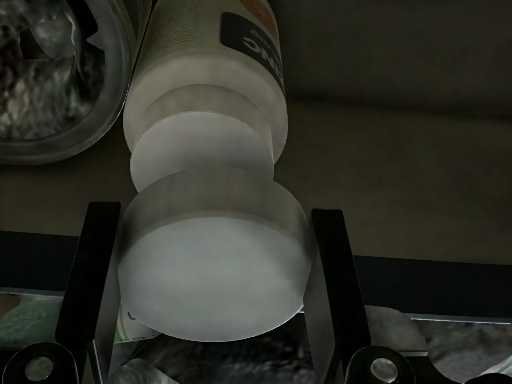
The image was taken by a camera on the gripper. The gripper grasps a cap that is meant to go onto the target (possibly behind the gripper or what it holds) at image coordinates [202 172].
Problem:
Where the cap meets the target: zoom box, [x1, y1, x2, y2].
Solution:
[100, 50, 380, 330]
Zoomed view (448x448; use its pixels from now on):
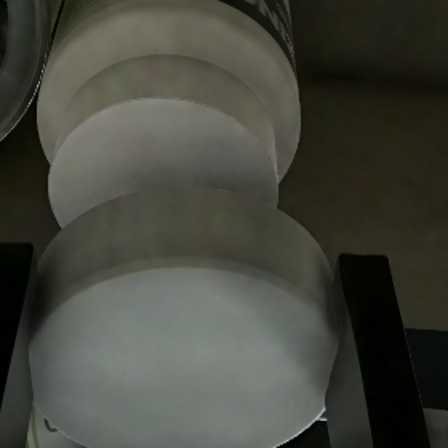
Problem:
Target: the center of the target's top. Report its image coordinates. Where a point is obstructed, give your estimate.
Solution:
[163, 196]
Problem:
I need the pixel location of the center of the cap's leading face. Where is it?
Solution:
[184, 300]
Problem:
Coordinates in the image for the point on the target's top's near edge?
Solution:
[169, 96]
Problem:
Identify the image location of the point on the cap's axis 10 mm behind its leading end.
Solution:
[183, 348]
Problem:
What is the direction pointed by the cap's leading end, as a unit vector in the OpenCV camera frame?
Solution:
[-0.04, -0.67, 0.74]
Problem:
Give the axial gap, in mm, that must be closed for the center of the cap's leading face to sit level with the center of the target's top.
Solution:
26.0 mm
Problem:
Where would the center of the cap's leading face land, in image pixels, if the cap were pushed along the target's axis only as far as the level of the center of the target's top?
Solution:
[189, 199]
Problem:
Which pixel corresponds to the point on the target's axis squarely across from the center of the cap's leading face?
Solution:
[155, 297]
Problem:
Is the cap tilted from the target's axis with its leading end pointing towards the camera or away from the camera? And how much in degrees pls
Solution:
2° towards
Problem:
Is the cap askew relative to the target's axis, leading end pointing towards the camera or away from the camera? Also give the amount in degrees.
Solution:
2° towards
